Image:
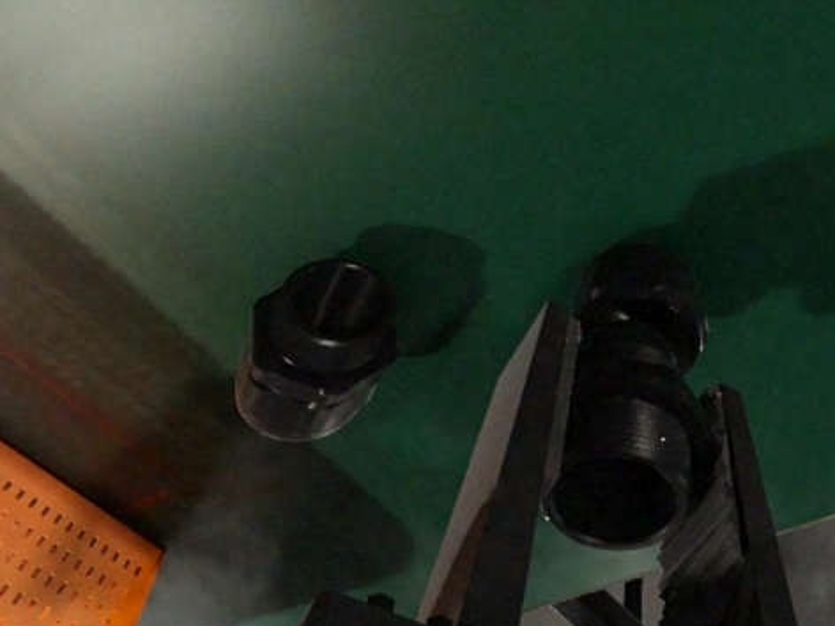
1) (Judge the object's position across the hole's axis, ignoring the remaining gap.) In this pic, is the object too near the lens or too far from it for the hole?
Too near
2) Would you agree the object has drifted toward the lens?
Yes
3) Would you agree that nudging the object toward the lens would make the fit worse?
Yes
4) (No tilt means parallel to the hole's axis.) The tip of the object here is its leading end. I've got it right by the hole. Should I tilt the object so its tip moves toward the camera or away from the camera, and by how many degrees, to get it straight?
Tip toward the camera, 4°
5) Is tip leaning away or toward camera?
away
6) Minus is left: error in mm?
-3 mm
